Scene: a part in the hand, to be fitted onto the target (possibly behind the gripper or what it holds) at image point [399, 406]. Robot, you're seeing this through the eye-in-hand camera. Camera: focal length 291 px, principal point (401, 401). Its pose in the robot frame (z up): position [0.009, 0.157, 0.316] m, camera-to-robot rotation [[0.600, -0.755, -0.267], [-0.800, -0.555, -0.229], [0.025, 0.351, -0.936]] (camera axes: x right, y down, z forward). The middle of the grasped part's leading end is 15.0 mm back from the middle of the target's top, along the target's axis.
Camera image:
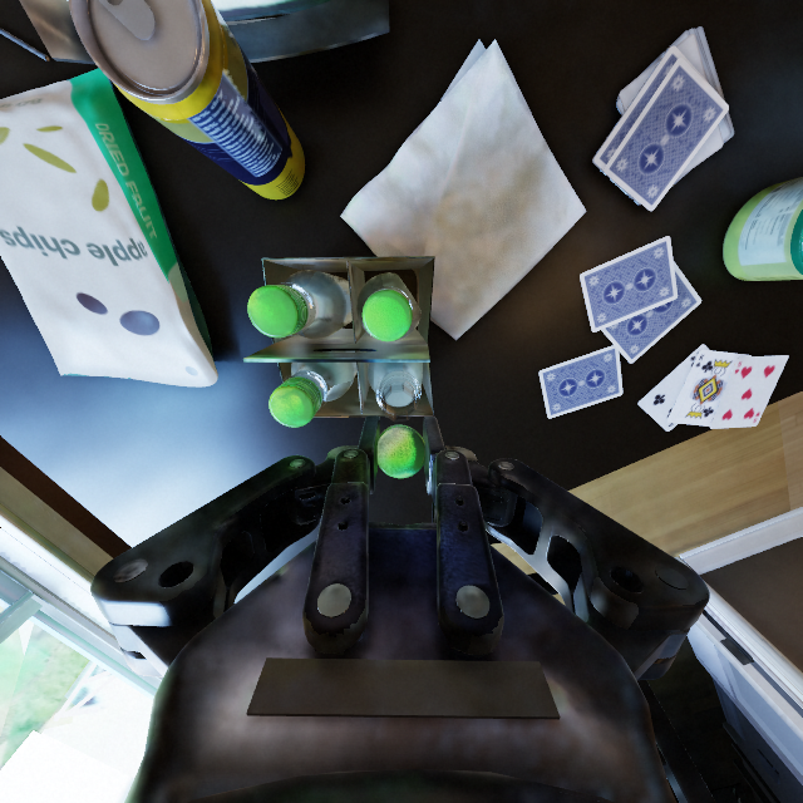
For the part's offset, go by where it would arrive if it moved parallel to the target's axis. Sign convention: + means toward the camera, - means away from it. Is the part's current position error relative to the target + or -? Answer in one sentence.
The error is -.
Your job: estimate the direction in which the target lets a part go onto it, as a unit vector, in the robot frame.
[0.00, 0.00, -1.00]
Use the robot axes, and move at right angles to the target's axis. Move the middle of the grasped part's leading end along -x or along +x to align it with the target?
+x
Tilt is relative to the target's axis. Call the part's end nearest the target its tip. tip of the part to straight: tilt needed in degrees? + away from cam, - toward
-23°
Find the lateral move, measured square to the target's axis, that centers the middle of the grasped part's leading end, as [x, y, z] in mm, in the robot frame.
[15.0, 11.1, 0.0]
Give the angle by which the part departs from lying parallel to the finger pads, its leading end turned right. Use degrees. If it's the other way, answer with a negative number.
-2
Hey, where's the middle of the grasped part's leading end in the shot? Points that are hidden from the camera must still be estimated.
(399, 448)
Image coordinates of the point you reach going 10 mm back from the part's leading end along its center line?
(400, 450)
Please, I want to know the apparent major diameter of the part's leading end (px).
48
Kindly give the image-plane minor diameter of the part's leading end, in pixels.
47
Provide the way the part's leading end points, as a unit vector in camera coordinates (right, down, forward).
[-0.05, 0.05, 1.00]
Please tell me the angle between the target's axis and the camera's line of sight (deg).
21
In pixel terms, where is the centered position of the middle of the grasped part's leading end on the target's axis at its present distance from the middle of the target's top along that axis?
(399, 416)
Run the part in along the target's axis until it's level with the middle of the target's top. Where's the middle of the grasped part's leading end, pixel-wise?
(399, 435)
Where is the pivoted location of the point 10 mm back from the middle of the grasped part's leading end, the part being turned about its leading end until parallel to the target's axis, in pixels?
(400, 458)
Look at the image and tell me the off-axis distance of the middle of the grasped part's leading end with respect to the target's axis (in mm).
19
